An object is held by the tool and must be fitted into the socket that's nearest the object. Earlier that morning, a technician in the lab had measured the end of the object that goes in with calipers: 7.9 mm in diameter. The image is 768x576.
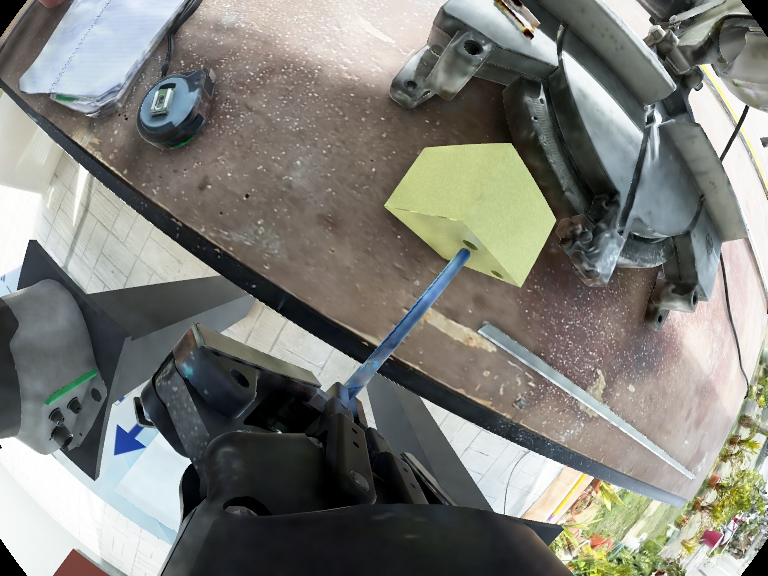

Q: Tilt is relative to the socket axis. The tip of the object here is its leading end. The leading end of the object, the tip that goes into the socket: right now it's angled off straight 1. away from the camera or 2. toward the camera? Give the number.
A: 1
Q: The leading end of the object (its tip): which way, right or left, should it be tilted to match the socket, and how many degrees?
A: Left, 6°
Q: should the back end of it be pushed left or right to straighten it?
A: right
